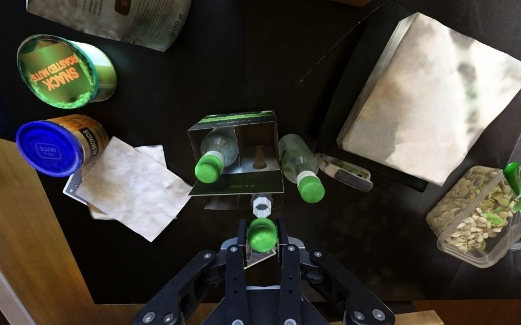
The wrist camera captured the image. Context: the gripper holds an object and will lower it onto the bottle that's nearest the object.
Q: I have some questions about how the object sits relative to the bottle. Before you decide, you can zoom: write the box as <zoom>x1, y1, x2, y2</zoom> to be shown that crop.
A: <zoom>210, 190, 310, 290</zoom>
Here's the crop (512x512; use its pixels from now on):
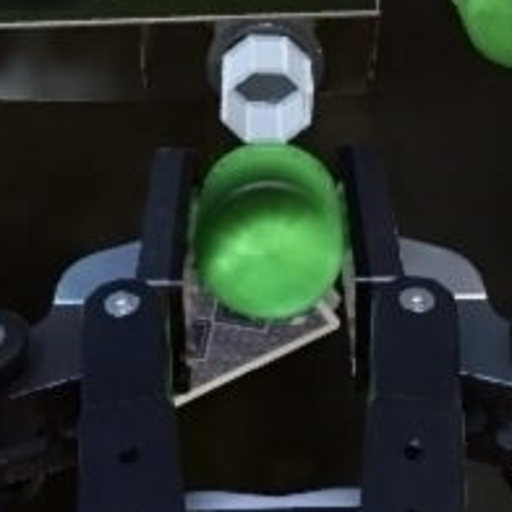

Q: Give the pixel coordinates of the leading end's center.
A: [268, 208]

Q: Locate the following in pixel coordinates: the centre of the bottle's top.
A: [267, 106]

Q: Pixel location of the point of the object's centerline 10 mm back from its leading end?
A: [269, 233]

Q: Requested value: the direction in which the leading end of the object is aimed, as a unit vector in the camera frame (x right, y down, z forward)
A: [0.00, -0.11, 0.99]

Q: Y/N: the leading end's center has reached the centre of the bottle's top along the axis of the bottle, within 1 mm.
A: No

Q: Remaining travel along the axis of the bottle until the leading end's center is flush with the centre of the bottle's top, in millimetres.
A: 34.6 mm

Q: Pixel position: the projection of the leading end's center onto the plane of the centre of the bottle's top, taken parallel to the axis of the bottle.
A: [265, 99]

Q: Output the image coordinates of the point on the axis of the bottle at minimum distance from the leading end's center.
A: [270, 216]

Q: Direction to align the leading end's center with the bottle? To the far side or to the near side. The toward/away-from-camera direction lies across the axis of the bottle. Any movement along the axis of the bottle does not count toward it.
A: Far side

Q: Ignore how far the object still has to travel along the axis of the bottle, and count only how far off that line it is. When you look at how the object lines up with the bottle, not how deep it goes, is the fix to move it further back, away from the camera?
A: Yes

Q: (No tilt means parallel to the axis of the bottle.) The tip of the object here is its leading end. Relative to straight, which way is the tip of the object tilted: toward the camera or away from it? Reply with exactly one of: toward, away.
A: away

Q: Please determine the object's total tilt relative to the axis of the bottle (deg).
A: 15
